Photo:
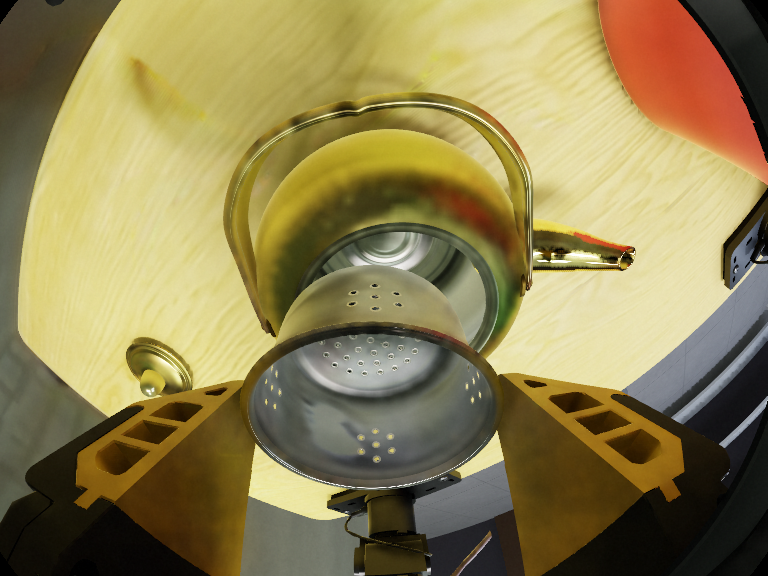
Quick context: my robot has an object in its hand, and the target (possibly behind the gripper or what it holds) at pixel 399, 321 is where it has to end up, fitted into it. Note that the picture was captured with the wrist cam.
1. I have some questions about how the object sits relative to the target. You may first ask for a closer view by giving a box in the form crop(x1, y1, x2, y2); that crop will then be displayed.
crop(170, 130, 580, 540)
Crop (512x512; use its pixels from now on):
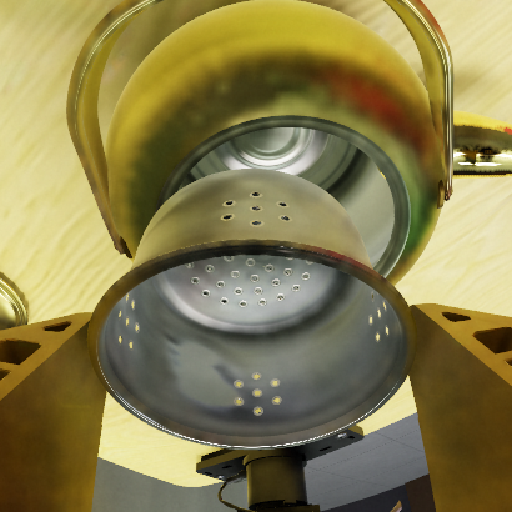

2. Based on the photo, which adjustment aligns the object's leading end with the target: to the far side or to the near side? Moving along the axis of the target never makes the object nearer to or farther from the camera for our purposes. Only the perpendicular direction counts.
Near side

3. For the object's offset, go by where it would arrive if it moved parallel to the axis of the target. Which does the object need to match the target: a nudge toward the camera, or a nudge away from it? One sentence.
It needs a nudge toward the camera.

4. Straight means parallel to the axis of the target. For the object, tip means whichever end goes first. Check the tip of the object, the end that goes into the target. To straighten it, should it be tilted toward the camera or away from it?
Toward the camera

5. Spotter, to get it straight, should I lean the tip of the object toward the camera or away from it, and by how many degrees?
Toward the camera, 4°

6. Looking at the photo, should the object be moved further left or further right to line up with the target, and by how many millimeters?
Further right, 11 mm

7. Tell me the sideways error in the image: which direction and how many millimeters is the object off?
Left, 11 mm
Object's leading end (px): x=251, y=261
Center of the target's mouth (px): x=287, y=239
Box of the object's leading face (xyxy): [151, 170, 350, 329]
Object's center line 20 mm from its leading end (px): x=252, y=308
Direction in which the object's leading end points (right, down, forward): [-0.05, -0.48, 0.88]
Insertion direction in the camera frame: [-0.05, -0.53, 0.84]
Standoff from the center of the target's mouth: 0.5 cm
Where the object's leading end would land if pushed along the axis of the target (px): x=251, y=250
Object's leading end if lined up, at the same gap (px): x=288, y=249
